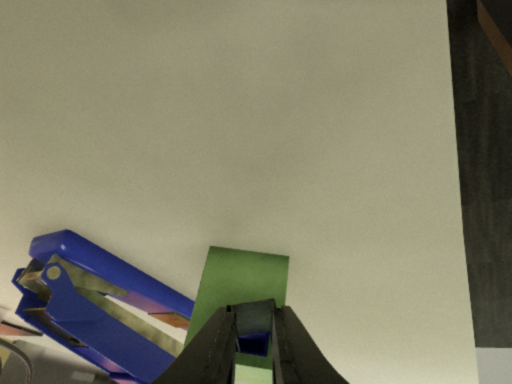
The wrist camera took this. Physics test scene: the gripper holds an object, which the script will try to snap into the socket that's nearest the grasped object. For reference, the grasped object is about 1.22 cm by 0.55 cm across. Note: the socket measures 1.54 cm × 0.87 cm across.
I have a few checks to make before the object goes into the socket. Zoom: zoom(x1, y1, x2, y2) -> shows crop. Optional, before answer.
zoom(180, 274, 290, 384)
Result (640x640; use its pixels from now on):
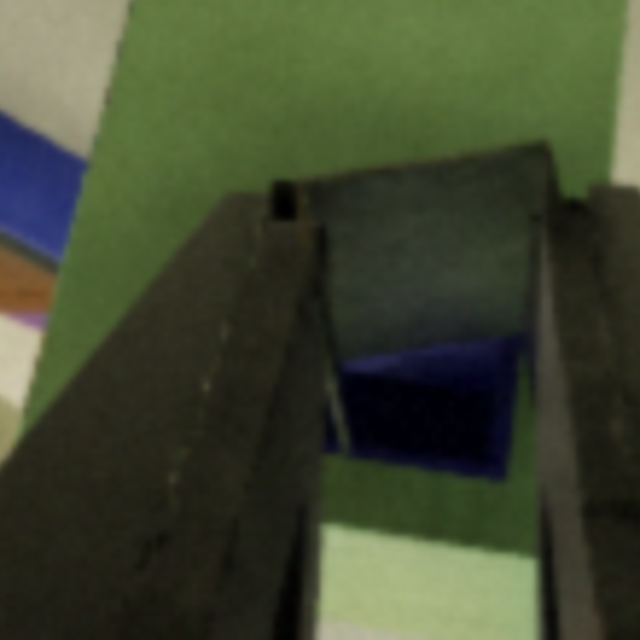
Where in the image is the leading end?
[436, 387]
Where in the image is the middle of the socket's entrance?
[373, 370]
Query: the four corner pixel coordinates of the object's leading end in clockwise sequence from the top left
[331, 355], [527, 323], [543, 419], [342, 452]
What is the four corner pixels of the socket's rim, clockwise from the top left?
[267, 280], [504, 317], [486, 465], [238, 425]
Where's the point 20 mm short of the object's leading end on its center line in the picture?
[433, 298]
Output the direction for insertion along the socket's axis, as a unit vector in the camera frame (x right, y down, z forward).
[0.00, 0.61, 0.79]
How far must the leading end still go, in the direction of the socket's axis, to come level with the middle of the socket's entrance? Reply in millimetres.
Can't tell exactly when looking along the axis: about 0 to 14 mm. A side view would help.
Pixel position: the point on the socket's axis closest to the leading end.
[372, 357]
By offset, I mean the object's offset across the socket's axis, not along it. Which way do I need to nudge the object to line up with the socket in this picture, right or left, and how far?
Left, 4 mm
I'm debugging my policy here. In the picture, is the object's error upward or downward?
Downward
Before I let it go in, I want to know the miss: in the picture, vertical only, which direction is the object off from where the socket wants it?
Down
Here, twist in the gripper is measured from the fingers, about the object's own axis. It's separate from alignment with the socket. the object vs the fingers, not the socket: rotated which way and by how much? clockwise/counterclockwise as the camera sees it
counterclockwise, 10.0°
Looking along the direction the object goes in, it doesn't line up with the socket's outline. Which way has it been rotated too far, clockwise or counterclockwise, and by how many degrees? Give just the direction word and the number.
counterclockwise 16.9
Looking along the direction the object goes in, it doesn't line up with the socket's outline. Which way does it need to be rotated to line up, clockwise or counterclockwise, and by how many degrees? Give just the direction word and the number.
clockwise 16.9
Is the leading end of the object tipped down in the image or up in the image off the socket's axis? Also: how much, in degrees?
0.5 degrees up
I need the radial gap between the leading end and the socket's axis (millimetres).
4
